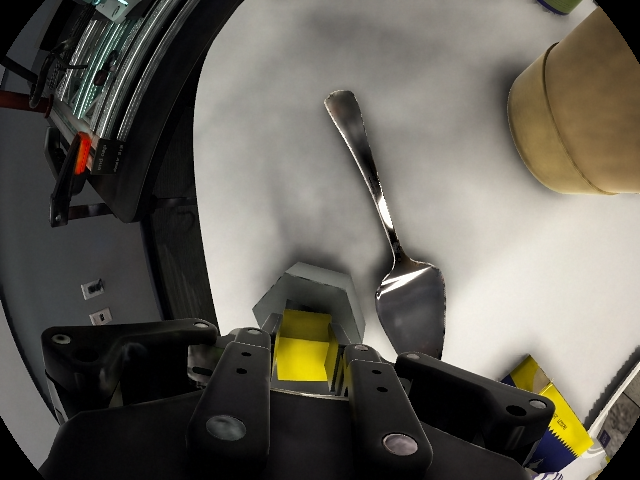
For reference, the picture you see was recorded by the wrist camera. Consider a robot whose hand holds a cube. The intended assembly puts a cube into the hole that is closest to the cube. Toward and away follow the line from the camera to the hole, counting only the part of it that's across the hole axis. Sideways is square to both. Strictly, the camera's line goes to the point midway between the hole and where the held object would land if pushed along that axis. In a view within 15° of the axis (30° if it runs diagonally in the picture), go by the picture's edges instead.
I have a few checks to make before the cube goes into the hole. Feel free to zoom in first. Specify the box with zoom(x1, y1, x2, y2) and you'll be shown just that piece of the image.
zoom(260, 250, 380, 370)
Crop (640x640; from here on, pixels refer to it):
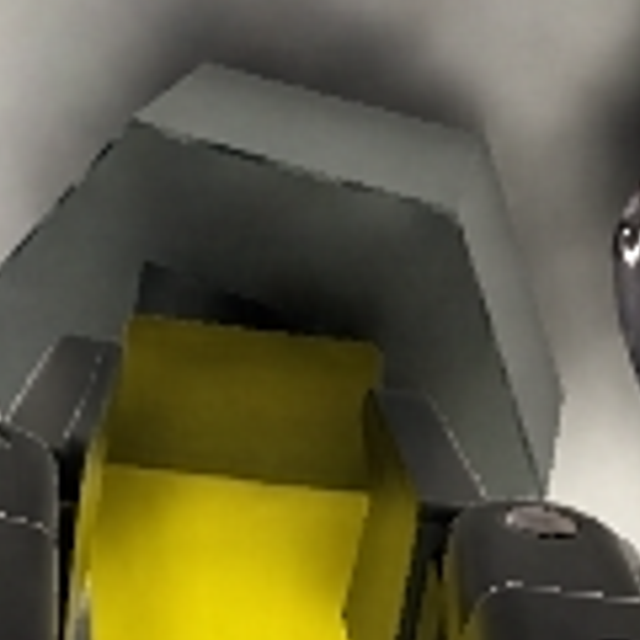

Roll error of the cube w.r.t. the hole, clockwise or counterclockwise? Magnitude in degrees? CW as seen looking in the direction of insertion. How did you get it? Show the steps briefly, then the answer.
Across its leading end, its midline runs from [132, 427] to [372, 443]
Matched to the hole, that would run from [133, 412] to [370, 458]
So it's rolled about 9° counterclockwise
So: 9 degrees counterclockwise

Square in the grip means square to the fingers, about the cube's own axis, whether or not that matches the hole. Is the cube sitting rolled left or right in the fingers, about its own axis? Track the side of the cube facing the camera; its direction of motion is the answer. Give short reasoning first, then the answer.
Across its leading end, its midline runs from [132, 427] to [372, 443]
Square in the fingers, that would run from [133, 414] to [370, 456]
So it's rolled about 8° left
So: left

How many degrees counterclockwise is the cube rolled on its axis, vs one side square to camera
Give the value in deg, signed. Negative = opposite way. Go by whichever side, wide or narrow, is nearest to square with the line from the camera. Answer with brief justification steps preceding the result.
Across its leading end, its midline runs from [132, 427] to [372, 443]
Square to the camera, that would run from [132, 417] to [371, 453]
So it's rolled about 6° counterclockwise
So: +6

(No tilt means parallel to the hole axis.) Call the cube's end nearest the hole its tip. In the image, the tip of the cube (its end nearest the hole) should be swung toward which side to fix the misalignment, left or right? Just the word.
right
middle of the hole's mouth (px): [236, 414]
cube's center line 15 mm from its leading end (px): [240, 514]
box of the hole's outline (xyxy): [109, 265, 374, 535]
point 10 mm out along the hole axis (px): [210, 455]
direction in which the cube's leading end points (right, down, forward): [0.04, -0.22, 0.97]
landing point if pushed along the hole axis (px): [260, 421]
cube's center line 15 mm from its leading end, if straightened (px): [211, 504]
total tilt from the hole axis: 12 degrees
